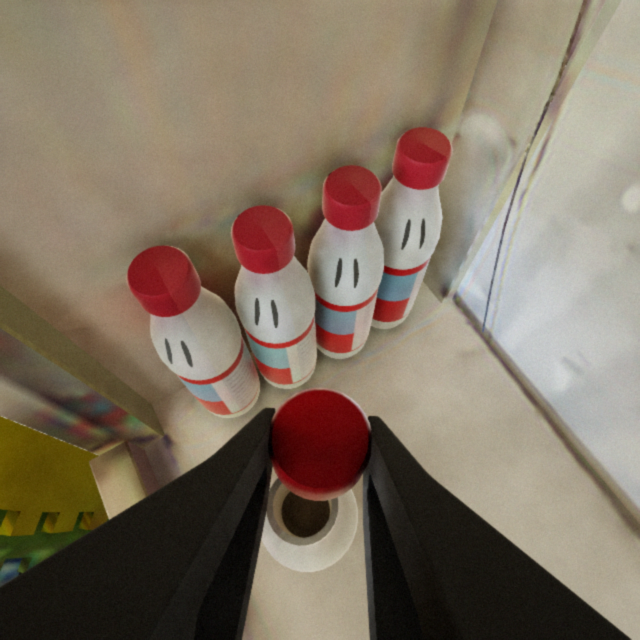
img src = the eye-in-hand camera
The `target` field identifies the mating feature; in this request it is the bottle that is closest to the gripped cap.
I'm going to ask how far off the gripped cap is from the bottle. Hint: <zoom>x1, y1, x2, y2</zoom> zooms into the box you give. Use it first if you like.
<zoom>200, 340, 460, 600</zoom>
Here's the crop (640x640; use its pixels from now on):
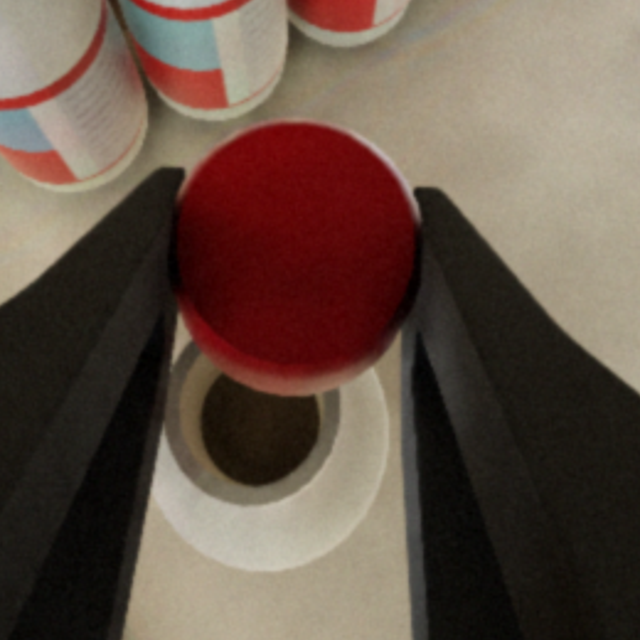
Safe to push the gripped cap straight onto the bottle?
Not yet. Move the gripped cap 0.0051 m to the left and 0.0120 m toward the bottom of the picture. Then guide it straight on.
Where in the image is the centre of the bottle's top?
(251, 406)
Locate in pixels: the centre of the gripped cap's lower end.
(293, 267)
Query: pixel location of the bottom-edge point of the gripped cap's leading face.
(293, 397)
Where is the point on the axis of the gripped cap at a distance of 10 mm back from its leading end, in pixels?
(295, 248)
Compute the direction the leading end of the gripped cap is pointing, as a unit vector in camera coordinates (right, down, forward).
[-0.02, 0.45, 0.89]
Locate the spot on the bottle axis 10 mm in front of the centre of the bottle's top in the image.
(248, 400)
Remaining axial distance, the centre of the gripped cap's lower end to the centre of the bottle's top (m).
Hard to tell when looking along the axis: about 0.0160 to 0.0310 m. A look from the side would settle it.
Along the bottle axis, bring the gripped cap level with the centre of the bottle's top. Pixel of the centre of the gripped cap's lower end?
(294, 300)
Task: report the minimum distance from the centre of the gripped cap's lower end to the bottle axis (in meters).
0.0131
